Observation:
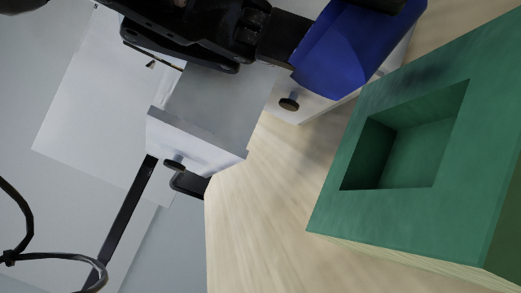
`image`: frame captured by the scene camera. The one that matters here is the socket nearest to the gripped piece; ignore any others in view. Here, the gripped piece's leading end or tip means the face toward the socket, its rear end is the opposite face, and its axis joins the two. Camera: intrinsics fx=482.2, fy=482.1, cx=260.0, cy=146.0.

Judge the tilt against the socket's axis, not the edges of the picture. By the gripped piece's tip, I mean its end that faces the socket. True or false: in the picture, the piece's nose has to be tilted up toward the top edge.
True
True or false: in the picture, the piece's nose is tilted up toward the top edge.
False
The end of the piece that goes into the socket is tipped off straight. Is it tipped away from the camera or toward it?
toward
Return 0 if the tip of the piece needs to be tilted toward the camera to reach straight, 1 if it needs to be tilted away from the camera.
1
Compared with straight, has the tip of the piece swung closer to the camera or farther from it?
closer
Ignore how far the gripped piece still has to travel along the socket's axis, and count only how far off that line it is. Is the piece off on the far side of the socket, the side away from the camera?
Yes
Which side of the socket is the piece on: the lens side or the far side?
the far side
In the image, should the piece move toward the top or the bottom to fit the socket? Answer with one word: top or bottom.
bottom
